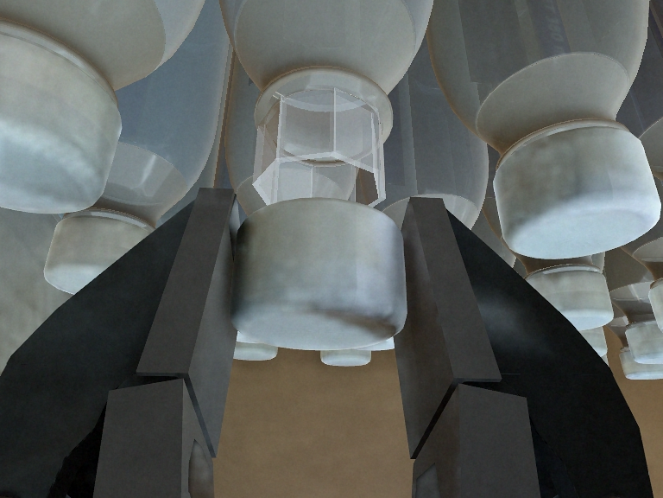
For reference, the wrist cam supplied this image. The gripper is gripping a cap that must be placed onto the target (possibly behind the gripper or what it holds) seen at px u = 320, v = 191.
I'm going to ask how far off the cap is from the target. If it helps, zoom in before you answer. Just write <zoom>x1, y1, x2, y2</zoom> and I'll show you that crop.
<zoom>180, 130, 470, 420</zoom>
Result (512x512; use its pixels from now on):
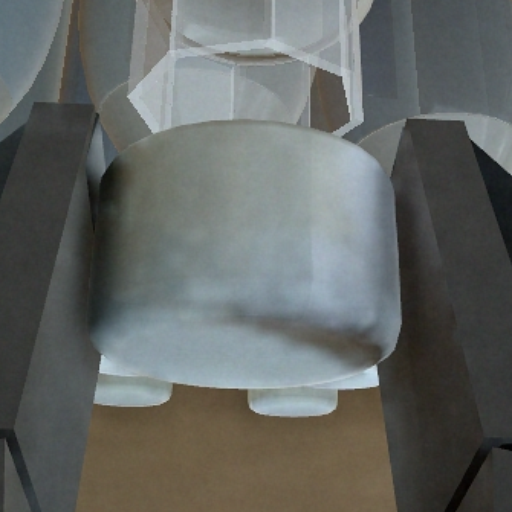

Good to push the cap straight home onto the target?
Not yet. Tilt the cap's back end 3 degrees to the far side, pivoting on its leading end. Shift the cap 3 mm to the near side. Then guide it straight on.

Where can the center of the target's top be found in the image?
x=248, y=109

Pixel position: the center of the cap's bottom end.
x=247, y=197

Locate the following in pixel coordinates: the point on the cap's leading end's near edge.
x=249, y=116

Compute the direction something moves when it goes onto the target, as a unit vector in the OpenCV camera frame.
[0.01, -0.92, 0.40]

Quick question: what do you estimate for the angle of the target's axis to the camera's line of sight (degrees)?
59 degrees

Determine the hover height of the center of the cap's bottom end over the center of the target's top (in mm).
10 mm

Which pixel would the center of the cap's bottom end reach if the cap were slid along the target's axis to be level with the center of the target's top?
x=249, y=121

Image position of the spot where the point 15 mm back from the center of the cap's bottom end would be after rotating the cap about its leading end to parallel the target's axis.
x=244, y=328

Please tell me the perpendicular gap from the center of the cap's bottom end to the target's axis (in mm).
3 mm
